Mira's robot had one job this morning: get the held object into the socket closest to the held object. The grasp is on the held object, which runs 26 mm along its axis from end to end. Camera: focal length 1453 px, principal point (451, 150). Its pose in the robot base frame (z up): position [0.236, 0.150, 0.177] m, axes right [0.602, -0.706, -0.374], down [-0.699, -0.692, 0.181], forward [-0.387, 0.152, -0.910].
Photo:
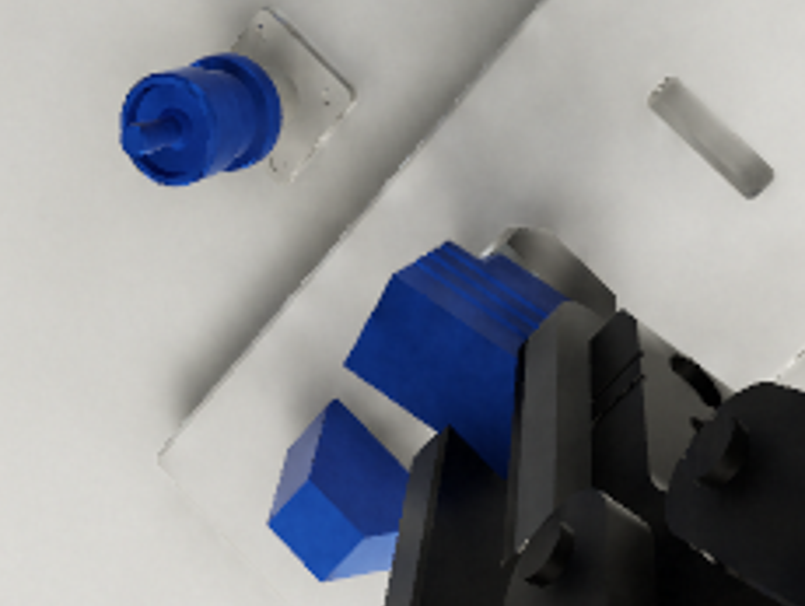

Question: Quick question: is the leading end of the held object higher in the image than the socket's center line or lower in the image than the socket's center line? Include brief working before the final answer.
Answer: Leading end at (527, 308), socket at (554, 290)
Gap along the axis ≈ 2.9 mm
Pushed straight in, it lands at (535, 302)
Its miss has a component of 14.2 px toward the bottom of the picture
Scale that way ≈ 7.93 px/mm
Offset = 14.2 / 7.93 = 1.8 mm
Answer: lower
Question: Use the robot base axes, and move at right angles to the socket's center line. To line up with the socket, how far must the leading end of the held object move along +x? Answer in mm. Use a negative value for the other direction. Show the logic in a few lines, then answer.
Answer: Move right ≈ 2.4 mm, along [0.65, -0.76, 0.00]
Move toward the bottom of the picture ≈ -1.8 mm, along [-0.76, -0.65, 0.00]
x: 2.4 × 0.65 + -1.8 × -0.76 = 2.9 mm
Answer: +2.9
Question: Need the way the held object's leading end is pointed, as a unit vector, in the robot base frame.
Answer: [-0.01, 0.00, -1.00]
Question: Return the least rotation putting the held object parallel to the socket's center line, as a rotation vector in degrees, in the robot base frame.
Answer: [0, -1, 0]
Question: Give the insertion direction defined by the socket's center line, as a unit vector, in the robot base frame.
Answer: [0.00, 0.00, -1.00]
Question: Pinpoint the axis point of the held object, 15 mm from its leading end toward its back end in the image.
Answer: (484, 345)
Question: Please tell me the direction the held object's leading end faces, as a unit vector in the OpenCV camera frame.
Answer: [0.37, -0.17, 0.91]
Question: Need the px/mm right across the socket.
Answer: 7.9
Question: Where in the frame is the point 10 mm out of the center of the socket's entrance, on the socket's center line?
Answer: (527, 313)
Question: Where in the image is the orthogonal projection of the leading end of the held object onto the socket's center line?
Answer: (546, 296)
